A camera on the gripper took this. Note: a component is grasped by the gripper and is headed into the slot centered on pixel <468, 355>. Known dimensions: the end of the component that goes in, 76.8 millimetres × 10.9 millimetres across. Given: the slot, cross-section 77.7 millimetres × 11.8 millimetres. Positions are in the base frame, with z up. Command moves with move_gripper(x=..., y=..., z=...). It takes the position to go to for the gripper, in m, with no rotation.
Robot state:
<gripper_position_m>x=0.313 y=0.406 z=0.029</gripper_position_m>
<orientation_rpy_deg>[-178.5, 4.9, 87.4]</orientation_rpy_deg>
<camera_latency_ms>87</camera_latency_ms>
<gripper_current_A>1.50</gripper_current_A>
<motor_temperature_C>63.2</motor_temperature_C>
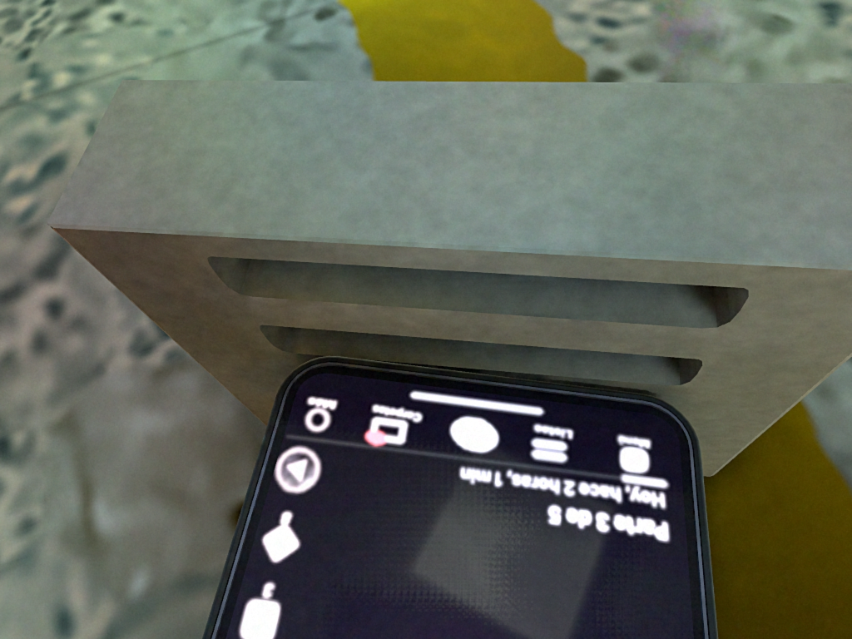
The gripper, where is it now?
x=0.313 y=0.406 z=0.029
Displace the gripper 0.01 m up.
move_gripper(x=0.313, y=0.406, z=0.039)
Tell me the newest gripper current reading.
1.50 A
